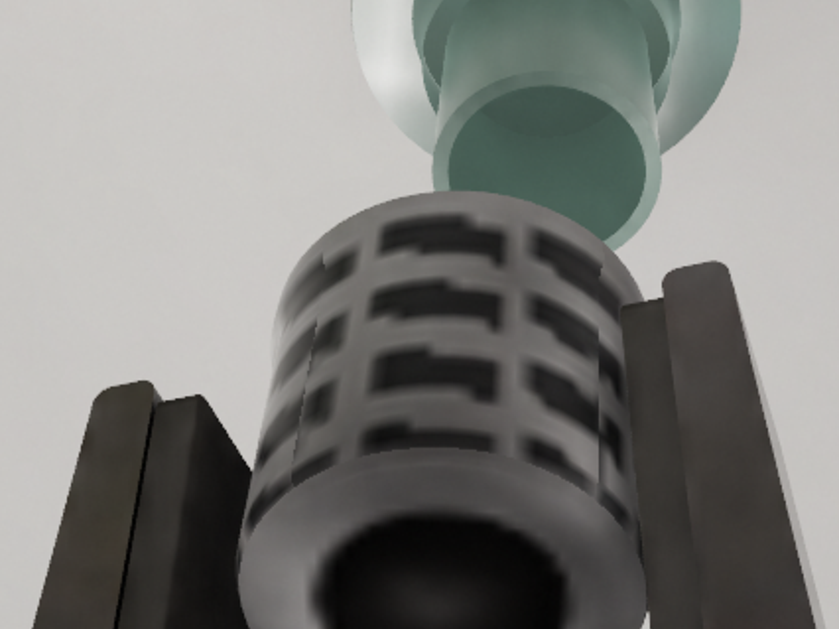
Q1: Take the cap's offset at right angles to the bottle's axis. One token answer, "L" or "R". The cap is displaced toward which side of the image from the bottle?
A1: L
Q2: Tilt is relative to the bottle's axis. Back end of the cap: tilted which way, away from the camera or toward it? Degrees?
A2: Away from the camera, 5°
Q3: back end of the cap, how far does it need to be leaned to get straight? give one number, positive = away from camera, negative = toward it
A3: -5°
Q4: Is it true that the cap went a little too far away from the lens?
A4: No
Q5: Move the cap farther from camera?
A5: Yes
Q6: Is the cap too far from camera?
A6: No
